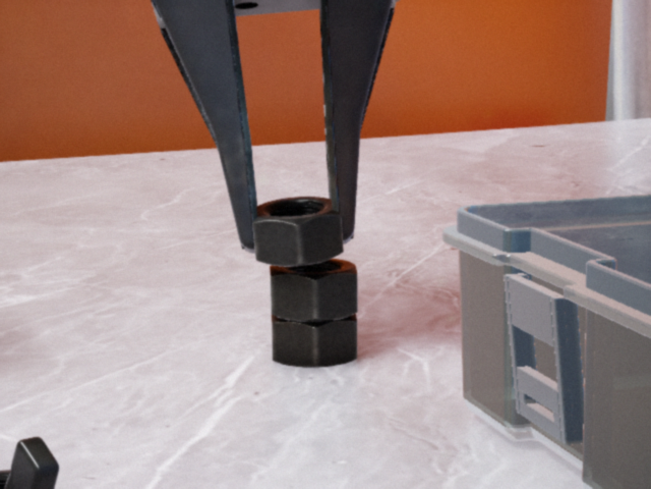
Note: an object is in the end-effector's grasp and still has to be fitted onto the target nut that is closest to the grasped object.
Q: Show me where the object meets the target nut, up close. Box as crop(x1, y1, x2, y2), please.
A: crop(180, 170, 370, 360)
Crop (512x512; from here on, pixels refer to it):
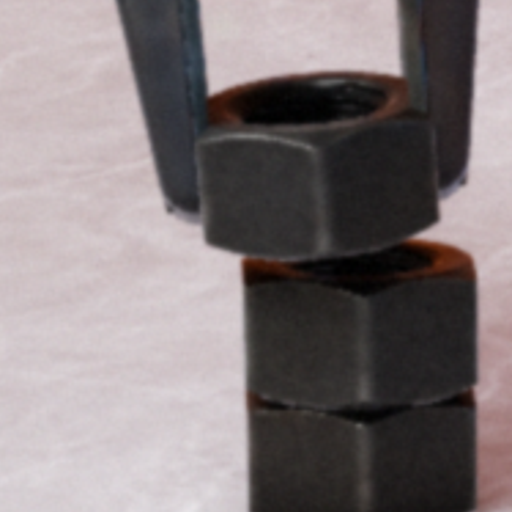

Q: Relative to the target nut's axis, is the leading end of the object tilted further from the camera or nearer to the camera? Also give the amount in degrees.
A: 6° further

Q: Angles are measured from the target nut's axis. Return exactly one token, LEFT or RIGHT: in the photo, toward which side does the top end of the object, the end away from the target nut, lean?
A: LEFT

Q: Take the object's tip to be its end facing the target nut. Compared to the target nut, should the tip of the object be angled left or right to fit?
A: Left.

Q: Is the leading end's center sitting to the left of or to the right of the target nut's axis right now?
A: left

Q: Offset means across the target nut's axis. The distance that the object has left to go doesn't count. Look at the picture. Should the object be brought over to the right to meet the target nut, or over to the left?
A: right

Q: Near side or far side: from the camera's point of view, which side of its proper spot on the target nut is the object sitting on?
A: Near side

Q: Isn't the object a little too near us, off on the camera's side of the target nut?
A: Yes
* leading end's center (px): [320, 225]
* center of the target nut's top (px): [357, 258]
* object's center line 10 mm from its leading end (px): [312, 129]
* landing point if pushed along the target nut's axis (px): [321, 266]
